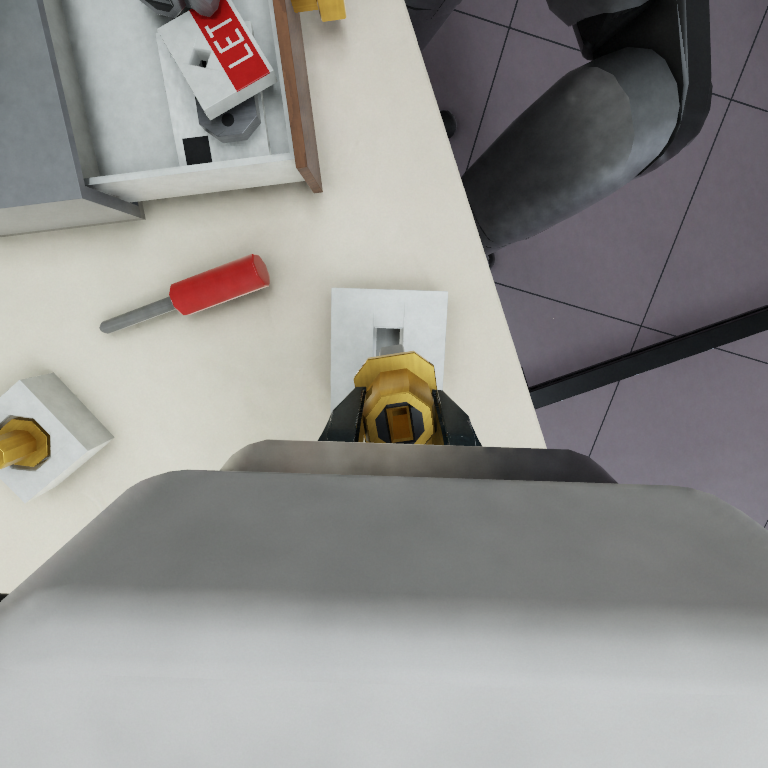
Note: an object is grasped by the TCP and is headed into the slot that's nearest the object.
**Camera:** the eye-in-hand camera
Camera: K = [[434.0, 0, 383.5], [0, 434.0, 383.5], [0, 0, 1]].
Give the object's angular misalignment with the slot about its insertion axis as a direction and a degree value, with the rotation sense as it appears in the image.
anticlockwise 11 deg
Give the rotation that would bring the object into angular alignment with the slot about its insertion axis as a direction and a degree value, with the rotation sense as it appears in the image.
clockwise 11 deg
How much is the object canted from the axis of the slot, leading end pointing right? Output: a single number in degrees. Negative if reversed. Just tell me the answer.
0
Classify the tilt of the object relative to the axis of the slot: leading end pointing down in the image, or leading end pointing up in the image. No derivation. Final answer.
Up
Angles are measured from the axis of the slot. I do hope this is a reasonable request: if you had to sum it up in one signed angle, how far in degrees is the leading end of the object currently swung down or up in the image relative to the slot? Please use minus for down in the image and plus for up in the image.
+5°
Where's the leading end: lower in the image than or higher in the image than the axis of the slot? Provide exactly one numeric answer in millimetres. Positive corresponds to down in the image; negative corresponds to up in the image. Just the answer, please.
+3.2
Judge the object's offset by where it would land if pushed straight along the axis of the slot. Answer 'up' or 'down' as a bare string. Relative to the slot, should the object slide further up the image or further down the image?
up
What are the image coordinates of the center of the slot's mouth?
(387, 357)
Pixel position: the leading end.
(395, 375)
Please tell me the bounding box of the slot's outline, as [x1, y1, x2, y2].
[372, 326, 402, 388]
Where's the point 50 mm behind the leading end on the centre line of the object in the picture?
(399, 416)
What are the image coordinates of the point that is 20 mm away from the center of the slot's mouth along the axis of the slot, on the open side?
(387, 363)
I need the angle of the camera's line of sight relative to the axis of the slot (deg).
8°
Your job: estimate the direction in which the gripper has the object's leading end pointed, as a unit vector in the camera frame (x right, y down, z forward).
[0.01, -0.28, 0.96]
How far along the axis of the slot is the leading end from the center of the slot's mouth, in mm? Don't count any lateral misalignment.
Hard to tell from nearly end-on: roughly 13 to 36 mm. A look from the side would help.
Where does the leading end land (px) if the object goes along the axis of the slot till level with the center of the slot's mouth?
(394, 364)
